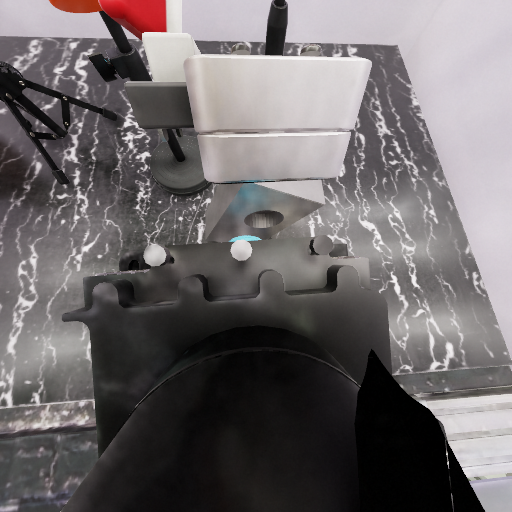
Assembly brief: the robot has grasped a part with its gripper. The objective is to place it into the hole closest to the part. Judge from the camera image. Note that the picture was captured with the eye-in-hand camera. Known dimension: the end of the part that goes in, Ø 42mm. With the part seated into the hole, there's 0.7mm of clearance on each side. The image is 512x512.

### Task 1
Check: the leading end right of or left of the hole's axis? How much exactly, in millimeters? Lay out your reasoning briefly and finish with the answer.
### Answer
Leading end at (245, 242), hole at (263, 220)
Gap along the axis ≈ 25.6 mm
Pushed straight in, it lands at (244, 219)
Its miss has a component of 19.4 px left
Scale that way ≈ 0.93 px/mm
Offset = 19.4 / 0.93 = 20.9 mm
So: Left, 20.9 mm

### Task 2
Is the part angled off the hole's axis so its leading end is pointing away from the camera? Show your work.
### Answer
If it were straight, the part would be seen about 72° from end-on
It's seen about 65° from end-on
Its rear end leans 72 - 65 = 7° toward the camera, so its leading end points away from the camera
So: Yes

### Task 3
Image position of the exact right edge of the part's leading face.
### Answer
(262, 240)

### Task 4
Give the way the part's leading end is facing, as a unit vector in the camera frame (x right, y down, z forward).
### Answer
[-0.07, -0.94, 0.35]

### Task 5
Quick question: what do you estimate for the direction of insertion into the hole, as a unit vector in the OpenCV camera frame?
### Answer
[-0.06, -0.97, 0.22]
